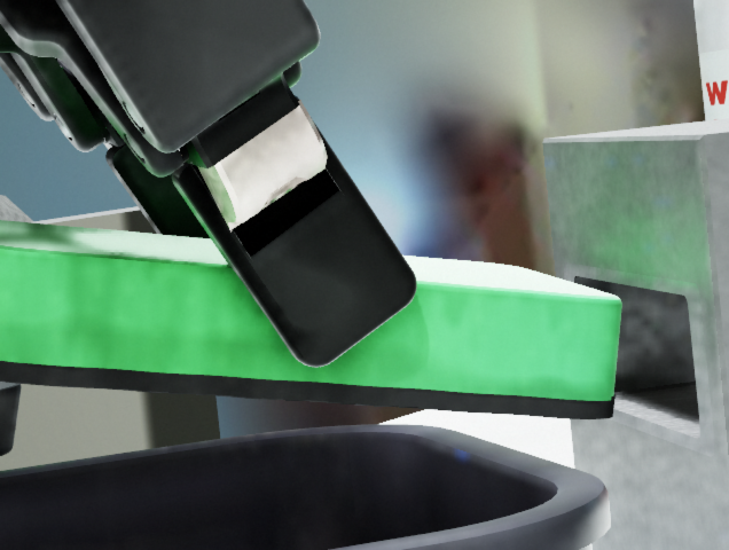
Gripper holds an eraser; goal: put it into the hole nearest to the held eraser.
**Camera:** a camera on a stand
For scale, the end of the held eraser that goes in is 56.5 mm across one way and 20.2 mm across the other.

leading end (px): [569, 338]
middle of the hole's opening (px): [632, 351]
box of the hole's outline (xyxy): [573, 275, 701, 439]
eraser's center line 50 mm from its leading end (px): [293, 318]
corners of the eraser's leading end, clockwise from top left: [525, 267], [633, 298], [619, 419], [513, 373]
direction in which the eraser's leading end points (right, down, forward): [0.94, 0.08, 0.33]
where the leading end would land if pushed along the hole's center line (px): [611, 333]
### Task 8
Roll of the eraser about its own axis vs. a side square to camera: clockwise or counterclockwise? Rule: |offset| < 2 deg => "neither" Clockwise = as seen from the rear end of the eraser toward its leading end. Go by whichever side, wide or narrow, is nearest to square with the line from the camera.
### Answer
clockwise
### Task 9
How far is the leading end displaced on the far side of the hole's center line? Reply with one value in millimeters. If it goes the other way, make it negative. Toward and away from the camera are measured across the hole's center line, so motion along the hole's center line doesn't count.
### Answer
10
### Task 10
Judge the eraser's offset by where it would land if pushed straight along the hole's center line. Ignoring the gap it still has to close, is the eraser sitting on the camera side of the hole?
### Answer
No
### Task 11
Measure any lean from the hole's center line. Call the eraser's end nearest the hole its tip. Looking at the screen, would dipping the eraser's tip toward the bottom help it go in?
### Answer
No
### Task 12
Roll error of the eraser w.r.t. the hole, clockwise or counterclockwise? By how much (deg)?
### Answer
clockwise, 3 deg
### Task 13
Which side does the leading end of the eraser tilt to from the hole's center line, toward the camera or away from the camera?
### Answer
away
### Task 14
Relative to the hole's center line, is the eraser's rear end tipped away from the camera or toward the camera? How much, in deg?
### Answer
toward, 6 deg
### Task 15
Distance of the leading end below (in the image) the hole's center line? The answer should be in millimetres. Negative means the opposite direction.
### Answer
-4
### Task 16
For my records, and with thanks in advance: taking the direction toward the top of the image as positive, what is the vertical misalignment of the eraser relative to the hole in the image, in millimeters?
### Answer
+4 mm
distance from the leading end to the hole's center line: 11 mm
